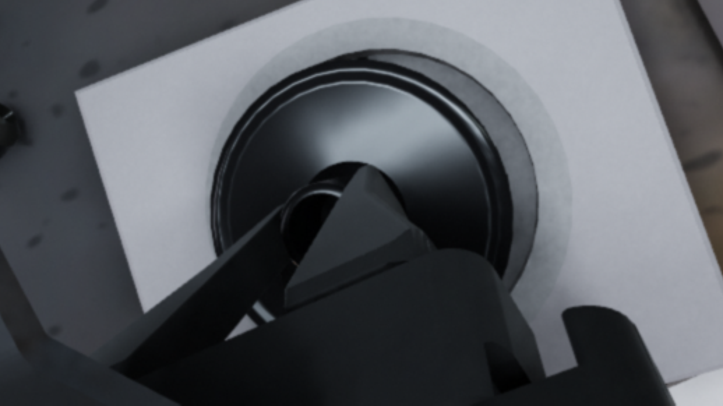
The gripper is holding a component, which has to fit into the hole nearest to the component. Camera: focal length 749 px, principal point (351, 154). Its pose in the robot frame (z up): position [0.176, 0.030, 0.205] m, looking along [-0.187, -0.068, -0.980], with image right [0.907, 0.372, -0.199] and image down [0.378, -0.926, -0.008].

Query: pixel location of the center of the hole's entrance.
(379, 202)

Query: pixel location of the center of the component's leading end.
(356, 215)

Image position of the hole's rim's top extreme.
(379, 48)

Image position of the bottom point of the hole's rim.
(379, 357)

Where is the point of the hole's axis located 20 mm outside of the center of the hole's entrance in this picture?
(365, 207)

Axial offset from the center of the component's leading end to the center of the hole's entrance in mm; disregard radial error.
Unclear when looking along the axis: probably 1 to 20 mm. A side view would settle it.

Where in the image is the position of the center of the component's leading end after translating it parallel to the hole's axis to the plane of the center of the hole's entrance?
(358, 214)

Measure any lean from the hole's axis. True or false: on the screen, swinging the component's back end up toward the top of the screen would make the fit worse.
False

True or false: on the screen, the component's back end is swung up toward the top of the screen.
False

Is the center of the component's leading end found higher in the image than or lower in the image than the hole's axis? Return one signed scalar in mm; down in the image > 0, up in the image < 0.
3.0

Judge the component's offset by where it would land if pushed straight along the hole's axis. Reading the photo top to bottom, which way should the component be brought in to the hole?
Toward the top

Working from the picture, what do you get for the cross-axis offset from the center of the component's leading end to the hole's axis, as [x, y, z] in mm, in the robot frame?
[3.8, 4.7, 0.0]

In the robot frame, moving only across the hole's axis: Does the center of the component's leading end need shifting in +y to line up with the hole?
yes

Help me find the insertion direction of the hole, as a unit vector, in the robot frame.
[0.00, 0.00, -1.00]

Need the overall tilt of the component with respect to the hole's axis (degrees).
5 degrees
